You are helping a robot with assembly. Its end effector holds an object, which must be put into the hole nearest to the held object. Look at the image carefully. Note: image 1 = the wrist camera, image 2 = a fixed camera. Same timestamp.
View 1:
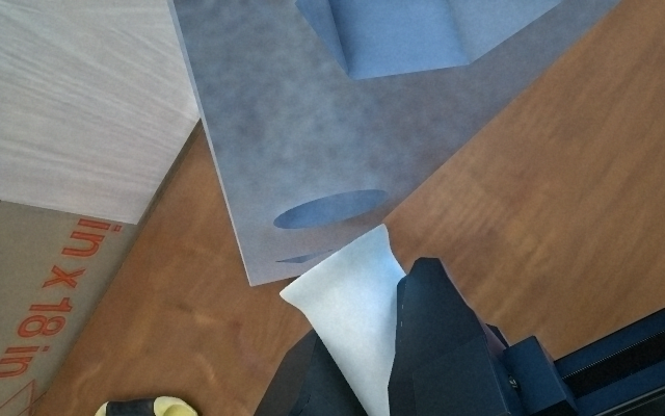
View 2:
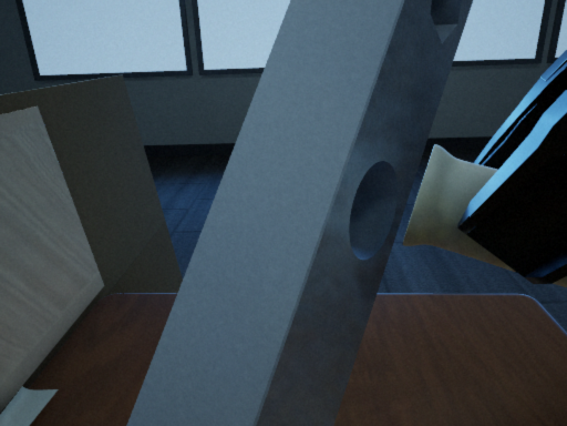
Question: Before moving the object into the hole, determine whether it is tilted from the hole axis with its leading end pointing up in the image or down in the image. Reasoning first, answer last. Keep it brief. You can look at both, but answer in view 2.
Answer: Leading end at (418, 195)
10 mm back along its center line: (454, 205)
If it were straight, that would be at (453, 201)
The difference has a component of 3.0 px down in the image
At about 3.66 px/mm, that's 3.0 / 3.66 = 0.8 mm
Its rear end leans asin(0.8 / 10) = 5° that way, so its leading end points up in the image
Final answer: Up
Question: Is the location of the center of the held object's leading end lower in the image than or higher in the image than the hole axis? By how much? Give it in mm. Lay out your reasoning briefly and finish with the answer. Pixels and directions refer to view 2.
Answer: Leading end at (418, 195), hole at (375, 211)
Gap along the axis ≈ 13.0 mm
Pushed straight in, it lands at (376, 187)
Its miss has a component of 23.6 px up in the image
Scale that way ≈ 3.27 px/mm
Offset = 23.6 / 3.27 = 7.2 mm
Final answer: 7.2 mm higher
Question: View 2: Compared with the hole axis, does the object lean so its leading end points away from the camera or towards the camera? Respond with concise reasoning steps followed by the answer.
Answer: If it were straight, the object would be seen about 70° from end-on
It's seen about 89° from end-on
Its rear end leans 89 - 70 = 19° away from the camera, so its leading end points towards the camera
Final answer: Towards
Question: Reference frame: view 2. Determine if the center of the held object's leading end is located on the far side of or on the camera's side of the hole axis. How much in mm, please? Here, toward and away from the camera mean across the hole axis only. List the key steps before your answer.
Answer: View 2: leading end at (418, 195), hole at (375, 211)
View 1: leading end at (332, 258), hole at (331, 210)
Let g be the gap along the axis, d the offset away from view 2's camera, and s the offset downward in view 2
s ≈ -7.2 mm
In view 2 it looks 10.6 mm out along the axis: 0.91 g + 0.42 d + 0.01 s = 10.6
In view 1 it looks -2.7 mm across the axis (right is positive): 1.0 d + 0.03 s = -2.7
Solving: g = 12.9 mm, d = -2.5 mm
Final answer: 2.5 mm to the camera's side
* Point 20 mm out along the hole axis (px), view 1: (350, 285)
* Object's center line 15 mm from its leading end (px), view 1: (367, 312)
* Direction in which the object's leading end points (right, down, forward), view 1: [-0.55, -0.82, 0.14]
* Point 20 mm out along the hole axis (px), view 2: (439, 225)
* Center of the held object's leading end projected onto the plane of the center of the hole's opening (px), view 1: (319, 207)
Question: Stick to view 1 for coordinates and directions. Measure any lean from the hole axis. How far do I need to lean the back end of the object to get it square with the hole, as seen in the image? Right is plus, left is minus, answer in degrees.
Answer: -20°
